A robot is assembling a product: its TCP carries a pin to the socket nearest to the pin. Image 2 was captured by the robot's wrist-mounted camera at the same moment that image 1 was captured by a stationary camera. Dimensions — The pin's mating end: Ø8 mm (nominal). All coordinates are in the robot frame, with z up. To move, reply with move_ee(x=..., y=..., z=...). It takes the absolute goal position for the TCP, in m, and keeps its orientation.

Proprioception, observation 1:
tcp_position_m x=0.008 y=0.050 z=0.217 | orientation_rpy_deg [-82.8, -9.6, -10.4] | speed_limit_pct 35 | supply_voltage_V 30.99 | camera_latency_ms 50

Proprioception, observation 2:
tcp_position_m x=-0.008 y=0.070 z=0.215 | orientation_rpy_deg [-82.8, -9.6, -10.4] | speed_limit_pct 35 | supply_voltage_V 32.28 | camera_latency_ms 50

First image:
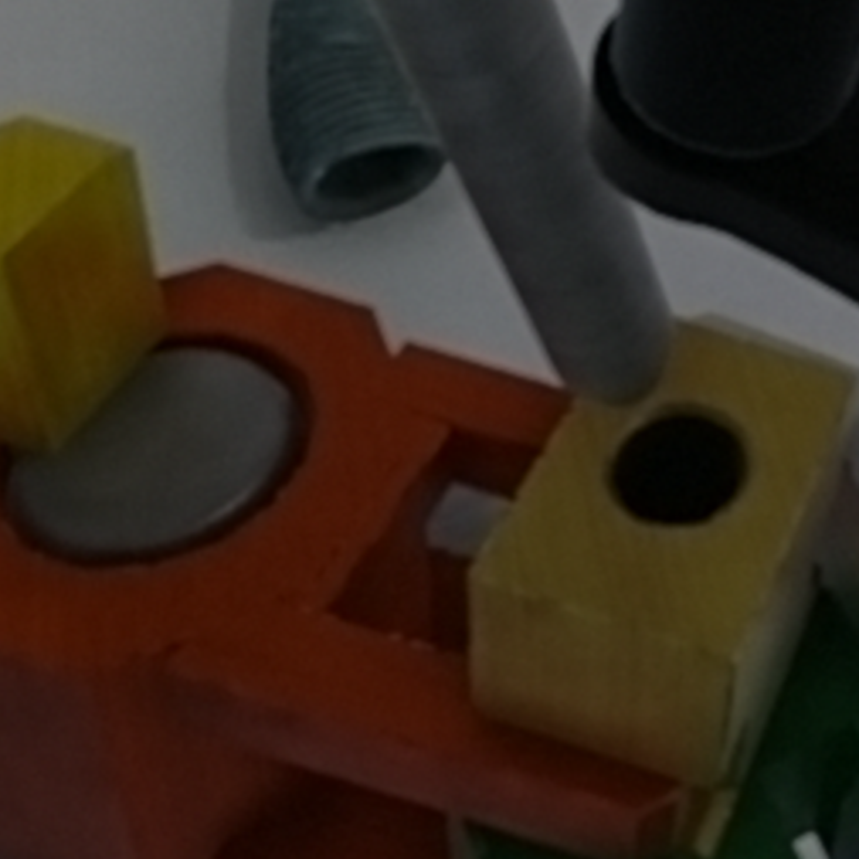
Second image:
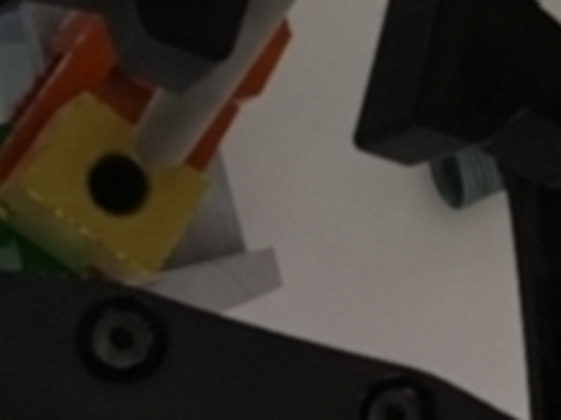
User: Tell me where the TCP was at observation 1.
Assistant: x=0.008 y=0.050 z=0.217
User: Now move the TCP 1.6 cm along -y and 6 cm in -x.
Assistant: move_ee(x=-0.068, y=0.054, z=0.215)
